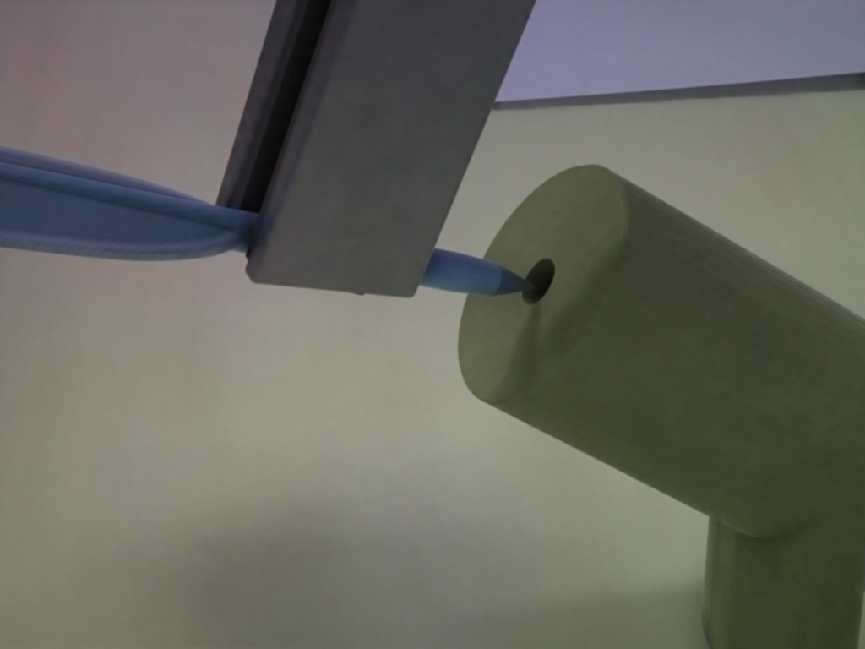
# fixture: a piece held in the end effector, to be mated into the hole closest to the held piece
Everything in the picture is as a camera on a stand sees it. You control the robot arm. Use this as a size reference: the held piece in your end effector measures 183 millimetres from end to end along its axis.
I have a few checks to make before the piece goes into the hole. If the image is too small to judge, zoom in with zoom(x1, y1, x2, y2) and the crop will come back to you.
zoom(380, 150, 610, 380)
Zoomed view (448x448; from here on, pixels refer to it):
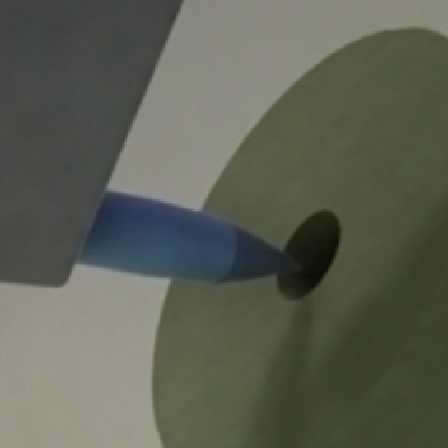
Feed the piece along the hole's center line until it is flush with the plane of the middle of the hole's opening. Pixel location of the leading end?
(312, 273)
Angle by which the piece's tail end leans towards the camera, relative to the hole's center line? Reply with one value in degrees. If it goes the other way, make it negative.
+9
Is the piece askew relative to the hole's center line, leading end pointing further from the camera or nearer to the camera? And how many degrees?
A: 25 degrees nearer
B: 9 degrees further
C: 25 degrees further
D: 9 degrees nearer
B
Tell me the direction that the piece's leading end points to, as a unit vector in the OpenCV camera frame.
[0.82, 0.14, 0.56]
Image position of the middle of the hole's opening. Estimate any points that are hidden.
(308, 255)
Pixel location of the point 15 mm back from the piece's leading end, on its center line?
(164, 241)
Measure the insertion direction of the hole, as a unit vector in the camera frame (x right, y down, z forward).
[0.79, 0.41, 0.46]
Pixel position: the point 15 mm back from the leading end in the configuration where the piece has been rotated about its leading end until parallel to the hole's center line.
(169, 194)
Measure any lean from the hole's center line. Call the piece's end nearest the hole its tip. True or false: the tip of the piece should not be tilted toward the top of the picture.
True
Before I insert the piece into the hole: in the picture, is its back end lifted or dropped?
Dropped
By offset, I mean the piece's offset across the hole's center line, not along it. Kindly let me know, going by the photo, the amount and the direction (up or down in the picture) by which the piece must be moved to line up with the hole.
Up, 1.2 mm
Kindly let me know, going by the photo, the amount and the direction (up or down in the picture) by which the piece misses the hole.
Down, 1.2 mm
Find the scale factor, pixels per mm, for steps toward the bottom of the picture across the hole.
11.2
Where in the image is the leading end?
(301, 266)
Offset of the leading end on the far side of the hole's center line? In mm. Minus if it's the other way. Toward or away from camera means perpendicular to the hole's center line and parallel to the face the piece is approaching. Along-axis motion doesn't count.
-2.3
